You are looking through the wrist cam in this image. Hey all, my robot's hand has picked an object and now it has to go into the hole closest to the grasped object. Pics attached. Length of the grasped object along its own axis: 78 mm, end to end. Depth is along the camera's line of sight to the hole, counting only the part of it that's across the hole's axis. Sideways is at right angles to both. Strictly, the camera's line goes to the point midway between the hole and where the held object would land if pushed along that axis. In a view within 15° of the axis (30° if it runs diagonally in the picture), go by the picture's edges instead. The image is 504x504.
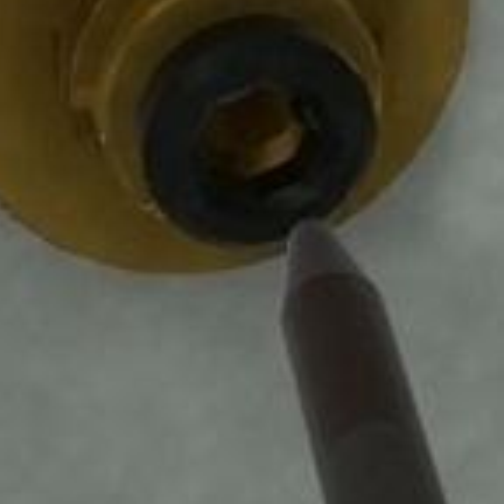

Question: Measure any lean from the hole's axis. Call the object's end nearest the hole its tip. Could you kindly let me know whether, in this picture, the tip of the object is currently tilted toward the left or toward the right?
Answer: The tip is tilted toward the right.

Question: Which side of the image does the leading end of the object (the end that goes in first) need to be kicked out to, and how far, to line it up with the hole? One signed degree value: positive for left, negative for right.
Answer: 6°

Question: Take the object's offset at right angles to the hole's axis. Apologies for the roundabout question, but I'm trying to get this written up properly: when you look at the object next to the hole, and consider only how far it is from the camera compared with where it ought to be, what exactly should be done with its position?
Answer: Move it closer to the camera
